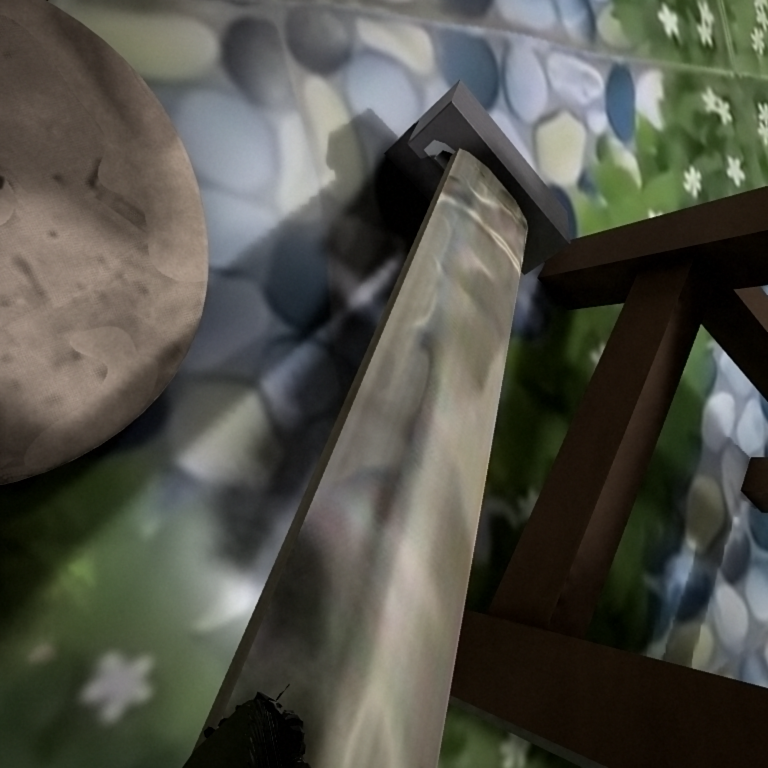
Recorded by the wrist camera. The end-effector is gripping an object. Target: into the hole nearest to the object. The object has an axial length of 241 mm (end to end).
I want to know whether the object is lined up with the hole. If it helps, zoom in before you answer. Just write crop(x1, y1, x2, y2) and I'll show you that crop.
crop(350, 40, 720, 410)
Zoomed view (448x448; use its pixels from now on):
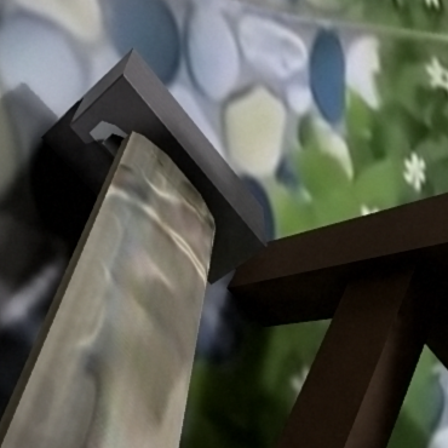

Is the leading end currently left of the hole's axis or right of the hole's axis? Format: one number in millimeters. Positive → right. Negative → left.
+7.2

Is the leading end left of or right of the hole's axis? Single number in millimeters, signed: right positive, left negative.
+7.2

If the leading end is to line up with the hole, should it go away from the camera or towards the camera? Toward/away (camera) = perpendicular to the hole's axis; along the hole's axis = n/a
Away

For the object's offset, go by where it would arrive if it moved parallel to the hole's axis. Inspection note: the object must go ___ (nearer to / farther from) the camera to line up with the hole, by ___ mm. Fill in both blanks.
Farther from, 4.1 mm

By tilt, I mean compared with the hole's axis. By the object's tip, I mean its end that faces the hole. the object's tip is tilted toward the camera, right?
yes

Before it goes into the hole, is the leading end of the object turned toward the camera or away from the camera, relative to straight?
toward

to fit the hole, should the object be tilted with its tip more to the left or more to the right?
left

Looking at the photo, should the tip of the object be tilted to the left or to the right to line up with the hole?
To the left.

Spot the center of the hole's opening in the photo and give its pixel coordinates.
x=154, y=183

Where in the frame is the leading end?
x=174, y=182

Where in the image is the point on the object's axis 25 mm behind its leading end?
x=165, y=214

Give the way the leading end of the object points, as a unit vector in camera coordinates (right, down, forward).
[0.25, -0.66, 0.71]

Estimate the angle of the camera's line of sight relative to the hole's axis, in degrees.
21

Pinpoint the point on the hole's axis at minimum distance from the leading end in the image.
x=152, y=190

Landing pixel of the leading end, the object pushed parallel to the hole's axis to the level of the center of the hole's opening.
x=175, y=174
